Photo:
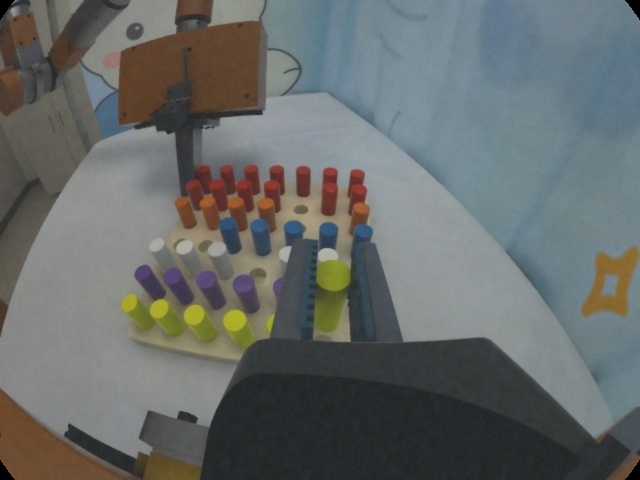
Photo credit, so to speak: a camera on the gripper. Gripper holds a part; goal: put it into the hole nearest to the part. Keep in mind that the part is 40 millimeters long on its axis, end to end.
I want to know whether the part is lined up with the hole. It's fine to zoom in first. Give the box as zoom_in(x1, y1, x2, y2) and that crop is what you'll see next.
zoom_in(240, 230, 400, 390)
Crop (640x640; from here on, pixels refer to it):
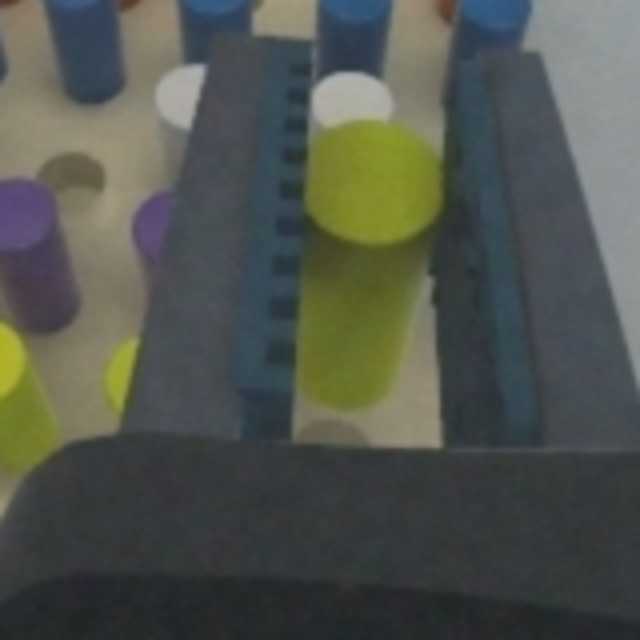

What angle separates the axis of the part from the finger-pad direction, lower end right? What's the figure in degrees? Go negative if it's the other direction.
0

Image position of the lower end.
(344, 360)

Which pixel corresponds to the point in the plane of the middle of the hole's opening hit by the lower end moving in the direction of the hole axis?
(327, 481)

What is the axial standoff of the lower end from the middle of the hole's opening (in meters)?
0.047 m

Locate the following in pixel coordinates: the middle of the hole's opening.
(331, 458)

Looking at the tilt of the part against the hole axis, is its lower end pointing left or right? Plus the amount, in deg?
0 degrees

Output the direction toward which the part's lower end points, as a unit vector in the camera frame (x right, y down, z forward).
[-0.04, 0.67, 0.74]

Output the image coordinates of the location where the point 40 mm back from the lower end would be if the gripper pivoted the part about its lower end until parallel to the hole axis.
(369, 176)

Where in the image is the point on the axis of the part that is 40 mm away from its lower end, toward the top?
(371, 179)

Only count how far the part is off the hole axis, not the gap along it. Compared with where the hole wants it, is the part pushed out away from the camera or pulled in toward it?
Pulled in

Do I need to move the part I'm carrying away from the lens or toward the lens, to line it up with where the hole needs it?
I need to move it away from the lens.
